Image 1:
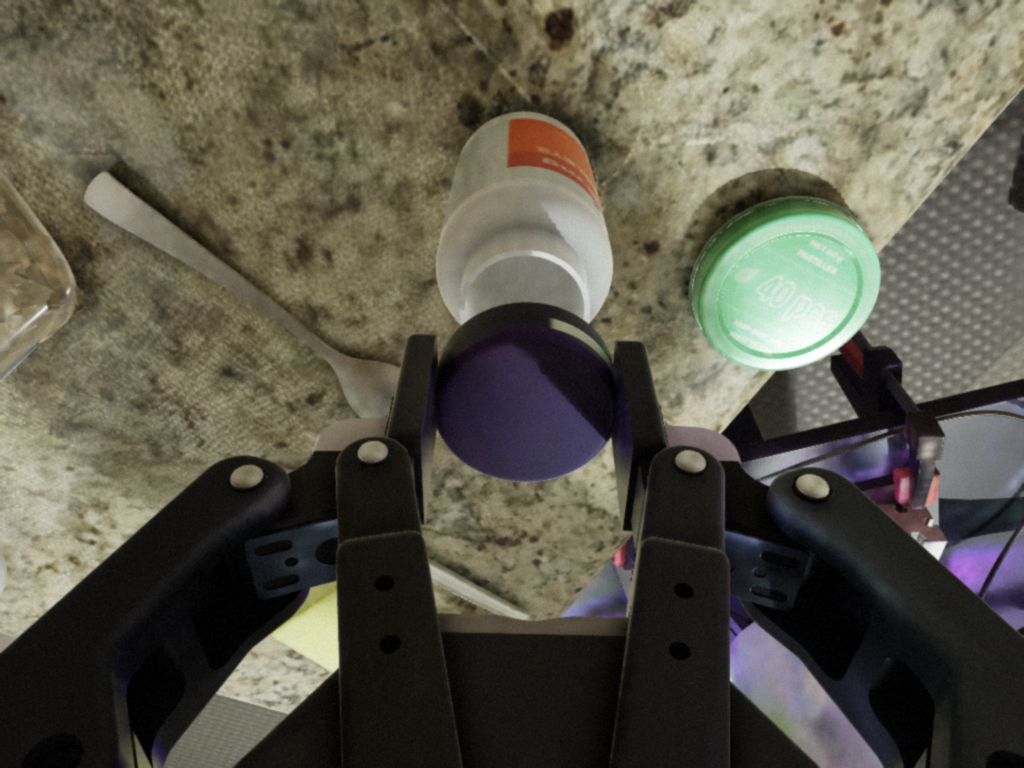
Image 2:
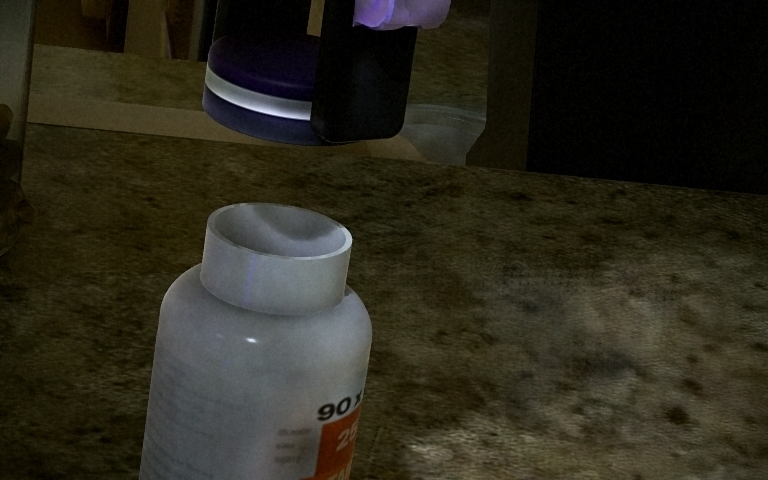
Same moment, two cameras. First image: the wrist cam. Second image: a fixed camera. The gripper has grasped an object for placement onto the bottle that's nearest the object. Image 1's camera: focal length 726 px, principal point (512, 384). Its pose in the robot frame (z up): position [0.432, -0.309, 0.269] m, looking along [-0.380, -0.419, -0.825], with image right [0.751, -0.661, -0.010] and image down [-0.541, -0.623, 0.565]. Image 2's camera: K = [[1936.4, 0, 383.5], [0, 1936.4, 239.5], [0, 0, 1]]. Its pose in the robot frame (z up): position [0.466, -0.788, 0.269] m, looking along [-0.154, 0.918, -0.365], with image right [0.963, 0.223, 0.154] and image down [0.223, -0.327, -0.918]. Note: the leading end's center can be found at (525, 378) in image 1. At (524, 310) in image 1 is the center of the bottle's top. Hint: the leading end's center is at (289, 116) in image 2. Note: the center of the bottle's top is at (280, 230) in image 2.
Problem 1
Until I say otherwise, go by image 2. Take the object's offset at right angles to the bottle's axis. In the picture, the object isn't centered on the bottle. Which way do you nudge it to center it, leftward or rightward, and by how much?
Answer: Rightward, 2 mm
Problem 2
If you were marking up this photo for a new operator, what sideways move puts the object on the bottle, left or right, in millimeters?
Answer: Right, 2 mm
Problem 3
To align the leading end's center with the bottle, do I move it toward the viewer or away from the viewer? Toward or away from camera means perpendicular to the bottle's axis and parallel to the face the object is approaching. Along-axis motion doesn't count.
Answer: Away
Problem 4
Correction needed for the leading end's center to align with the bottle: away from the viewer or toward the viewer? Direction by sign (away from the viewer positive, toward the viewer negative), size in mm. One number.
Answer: 1
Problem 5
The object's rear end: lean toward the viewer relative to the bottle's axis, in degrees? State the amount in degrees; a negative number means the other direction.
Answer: 0
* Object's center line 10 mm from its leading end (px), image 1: (525, 404)
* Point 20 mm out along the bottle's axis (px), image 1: (525, 351)
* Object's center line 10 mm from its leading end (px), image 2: (295, 74)
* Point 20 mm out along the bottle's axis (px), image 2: (291, 149)
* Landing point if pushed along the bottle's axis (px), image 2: (273, 231)
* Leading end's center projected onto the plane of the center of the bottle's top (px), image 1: (524, 317)
